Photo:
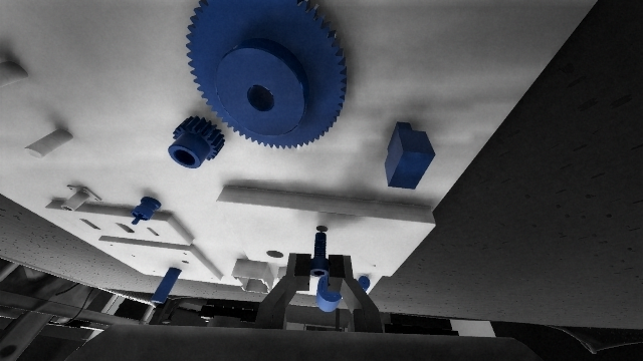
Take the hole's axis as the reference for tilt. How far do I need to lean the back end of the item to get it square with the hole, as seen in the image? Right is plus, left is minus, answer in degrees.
-4°

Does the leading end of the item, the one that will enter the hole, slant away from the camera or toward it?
away
